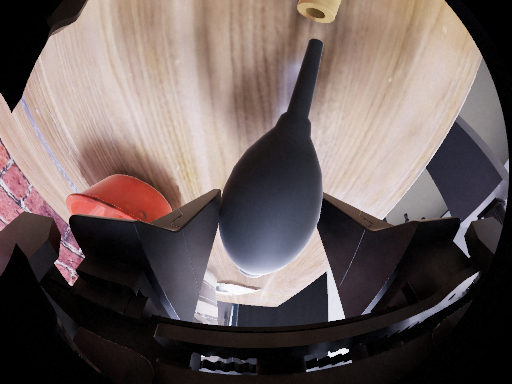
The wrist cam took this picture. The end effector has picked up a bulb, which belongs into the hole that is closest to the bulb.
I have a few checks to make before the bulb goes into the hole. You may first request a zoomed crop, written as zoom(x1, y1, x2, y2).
zoom(260, 0, 380, 120)
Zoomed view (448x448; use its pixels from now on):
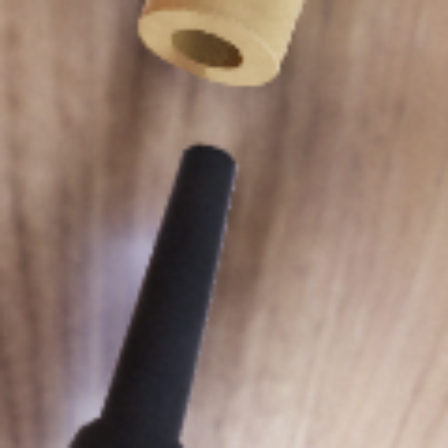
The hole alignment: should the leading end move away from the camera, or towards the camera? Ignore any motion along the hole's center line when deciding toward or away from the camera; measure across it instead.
Away
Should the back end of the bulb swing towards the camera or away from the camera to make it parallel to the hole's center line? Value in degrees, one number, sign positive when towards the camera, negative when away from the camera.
2
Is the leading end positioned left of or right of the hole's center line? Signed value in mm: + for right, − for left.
4.9
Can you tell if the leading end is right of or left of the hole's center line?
Right
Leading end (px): (211, 152)
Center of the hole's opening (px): (207, 49)
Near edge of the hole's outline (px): (212, 33)
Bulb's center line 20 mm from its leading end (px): (174, 301)
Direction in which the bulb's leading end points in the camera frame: [0.21, -0.86, -0.47]
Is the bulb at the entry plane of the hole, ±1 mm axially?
No
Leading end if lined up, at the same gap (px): (168, 148)
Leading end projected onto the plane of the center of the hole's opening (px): (250, 50)
